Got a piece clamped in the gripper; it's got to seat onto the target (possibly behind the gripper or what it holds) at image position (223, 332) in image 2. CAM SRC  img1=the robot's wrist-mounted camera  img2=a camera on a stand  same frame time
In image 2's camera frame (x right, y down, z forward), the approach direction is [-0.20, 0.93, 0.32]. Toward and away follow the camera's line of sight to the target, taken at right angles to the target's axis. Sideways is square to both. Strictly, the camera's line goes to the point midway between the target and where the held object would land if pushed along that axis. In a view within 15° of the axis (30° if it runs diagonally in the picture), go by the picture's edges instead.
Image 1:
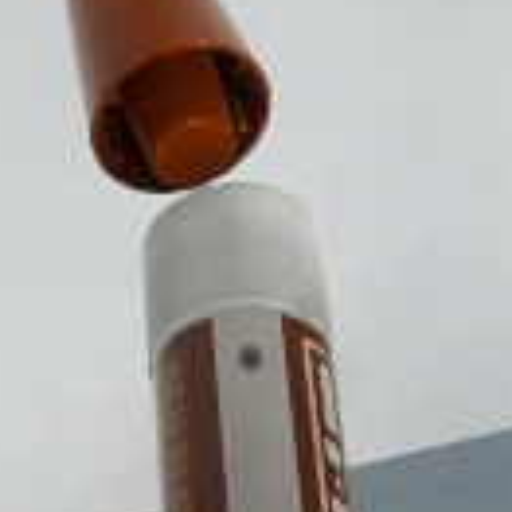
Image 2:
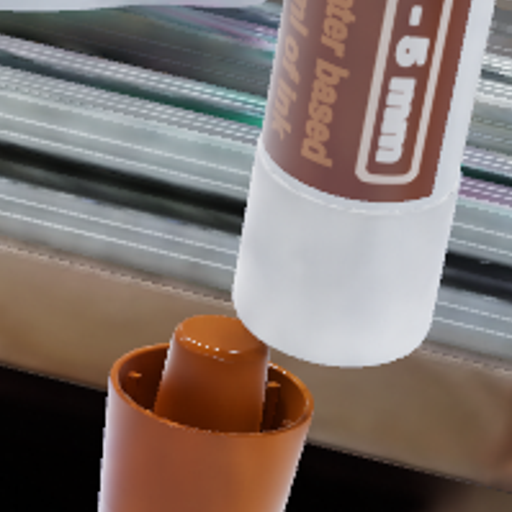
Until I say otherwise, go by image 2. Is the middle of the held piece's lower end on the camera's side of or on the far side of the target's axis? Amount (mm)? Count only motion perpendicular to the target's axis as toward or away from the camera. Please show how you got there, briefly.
Image 2: leading end at (331,309), target at (223,332)
Image 1: leading end at (229,246), target at (194,156)
Let g be the gap along the axis, d the offset away from image 2's camera, and s the offset to the right in image 2
s ≈ 9.1 mm
In image 2 it looks 3.7 mm out along the axis: 0.91 g + 0.41 d - 0.01 s = 3.7
In image 1 it looks 0.0 mm across the axis (right is positive): 1.0 d + 0.05 s = 0.0
Solving: g = 4.4 mm, d = -0.5 mm
=> Camera's side, 0.5 mm
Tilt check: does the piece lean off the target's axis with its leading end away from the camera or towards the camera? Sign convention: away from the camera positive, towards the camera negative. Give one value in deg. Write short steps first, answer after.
If it were straight, the piece would be seen about 67° from end-on
It's seen about 56° from end-on
Its tail end leans 67 - 56 = 11° towards the camera, so its leading end points away from the camera
=> 11
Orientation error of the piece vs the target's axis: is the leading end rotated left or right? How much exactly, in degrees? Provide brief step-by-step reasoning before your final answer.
Leading end at (331,309)
20 mm back along its center line: (367,119)
If it were straight, that would be at (372,102)
The difference has a component of 3.1 px left
At about 11.59 px/mm, that's 3.1 / 11.59 = 0.3 mm
Its tail end leans asin(0.3 / 20) = 1° that way, so its leading end points right
=> Right, 1 degree
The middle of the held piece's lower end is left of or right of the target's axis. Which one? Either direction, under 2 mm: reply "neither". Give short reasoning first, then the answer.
Leading end at (331,309), target at (223,332)
Gap along the axis ≈ 4.4 mm
Pushed straight on, it lands at (322,352)
Its miss has a component of 101.3 px right
Scale that way ≈ 11.15 px/mm
Offset = 101.3 / 11.15 = 9.1 mm
=> Right
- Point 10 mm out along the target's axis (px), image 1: (219,221)
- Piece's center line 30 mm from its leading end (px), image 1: (251,475)
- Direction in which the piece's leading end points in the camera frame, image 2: [-0.18, 0.85, 0.50]
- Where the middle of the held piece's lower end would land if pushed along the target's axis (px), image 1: (219,218)
